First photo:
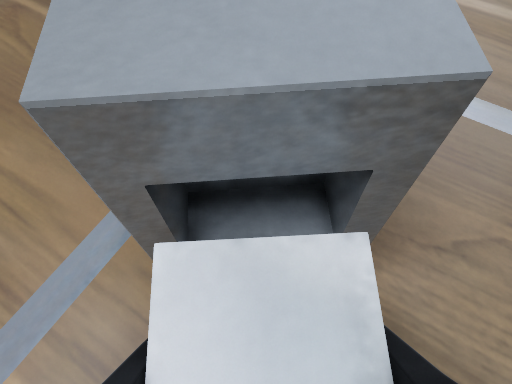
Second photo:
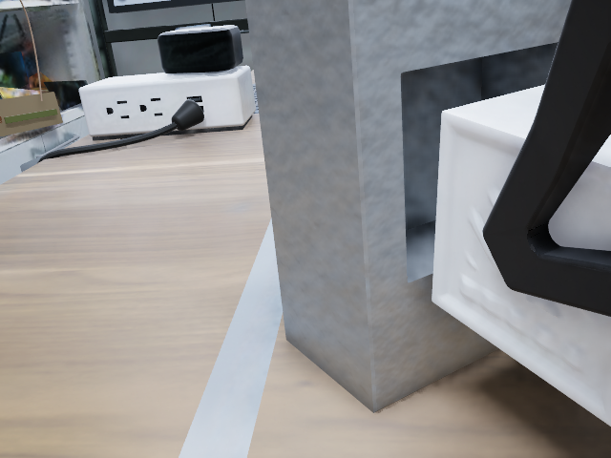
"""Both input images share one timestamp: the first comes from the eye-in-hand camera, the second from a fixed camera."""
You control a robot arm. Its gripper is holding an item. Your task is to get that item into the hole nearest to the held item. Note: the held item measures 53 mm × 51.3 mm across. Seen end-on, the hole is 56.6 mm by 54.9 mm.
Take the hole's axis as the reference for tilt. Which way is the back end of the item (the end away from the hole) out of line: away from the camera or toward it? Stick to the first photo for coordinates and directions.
Away from the camera
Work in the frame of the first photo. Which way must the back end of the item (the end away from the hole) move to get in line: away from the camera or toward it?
Toward it
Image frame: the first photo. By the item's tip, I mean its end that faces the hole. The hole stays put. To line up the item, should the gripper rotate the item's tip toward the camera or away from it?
Rotate the tip 6° away from the camera.
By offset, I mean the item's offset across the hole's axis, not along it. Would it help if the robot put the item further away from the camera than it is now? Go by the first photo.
No
